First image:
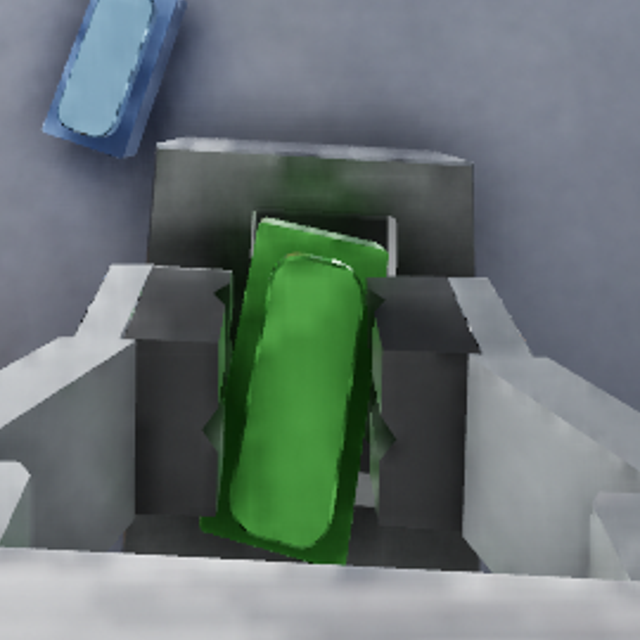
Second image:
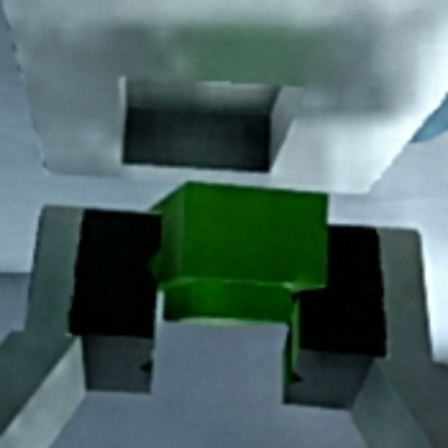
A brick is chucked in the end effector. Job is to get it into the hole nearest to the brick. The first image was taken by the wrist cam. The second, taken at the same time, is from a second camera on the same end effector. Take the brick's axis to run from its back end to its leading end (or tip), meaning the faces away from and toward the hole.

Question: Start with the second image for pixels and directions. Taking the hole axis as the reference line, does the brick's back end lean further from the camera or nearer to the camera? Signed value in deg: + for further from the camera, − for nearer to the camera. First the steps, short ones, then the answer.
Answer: Leading end at (226,203)
10 mm back along its center line: (222,287)
If it were straight, that would be at (223,286)
The difference has a component of 1.5 px further from the camera
At about 1.43 px/mm, that's 1.5 / 1.43 = 1.0 mm
Its back end leans asin(1.0 / 10) = 6° that way, so its leading end points nearer to the camera
Answer: 6
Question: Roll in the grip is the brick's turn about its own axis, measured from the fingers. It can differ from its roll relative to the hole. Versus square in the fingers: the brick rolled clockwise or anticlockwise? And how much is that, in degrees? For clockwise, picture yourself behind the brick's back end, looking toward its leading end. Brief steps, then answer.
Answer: Across its leading end, its midline runs from (161,198) to (290,209)
Square in the fingers, that would run from (160,200) to (292,207)
So it's rolled about 10° clockwise
Answer: 10° clockwise
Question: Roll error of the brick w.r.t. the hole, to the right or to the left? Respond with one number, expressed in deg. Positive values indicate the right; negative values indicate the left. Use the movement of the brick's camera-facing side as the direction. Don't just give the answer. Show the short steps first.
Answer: Across its leading end, its midline runs from (161,198) to (290,209)
Matched to the hole, that would run from (160,199) to (292,208)
So it's rolled about 9° to the right
Answer: 9
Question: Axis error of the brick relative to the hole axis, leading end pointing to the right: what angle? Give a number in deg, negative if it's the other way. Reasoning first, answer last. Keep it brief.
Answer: Leading end at (226,203)
10 mm back along its center line: (222,287)
If it were straight, that would be at (223,286)
The difference has a component of 0.3 px to the left
At about 8.46 px/mm, that's 0.3 / 8.46 = 0.0 mm
Its back end leans asin(0.0 / 10) = 0° that way
Answer: 0
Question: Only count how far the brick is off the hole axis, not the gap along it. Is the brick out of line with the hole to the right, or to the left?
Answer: right
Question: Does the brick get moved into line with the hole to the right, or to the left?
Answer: left
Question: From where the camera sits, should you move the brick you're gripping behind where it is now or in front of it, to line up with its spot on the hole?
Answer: In front
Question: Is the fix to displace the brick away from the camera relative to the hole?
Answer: No
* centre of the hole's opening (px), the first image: (320,350)
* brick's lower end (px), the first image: (298,361)
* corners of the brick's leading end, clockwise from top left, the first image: (261,216), (380,243), (339,528), (207,491)
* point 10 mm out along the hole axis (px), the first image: (323,378)
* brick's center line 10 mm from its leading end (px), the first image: (298,383)
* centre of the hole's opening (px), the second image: (203,130)
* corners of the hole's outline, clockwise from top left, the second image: (119,75), (308,87), (269,174), (121,164)
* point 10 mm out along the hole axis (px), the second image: (199,209)
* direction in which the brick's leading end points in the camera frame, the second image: [0.06, -0.96, 0.27]
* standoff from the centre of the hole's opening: 8.8 mm
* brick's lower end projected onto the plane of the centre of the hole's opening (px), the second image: (228,135)
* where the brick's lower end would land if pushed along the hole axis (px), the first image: (297,338)
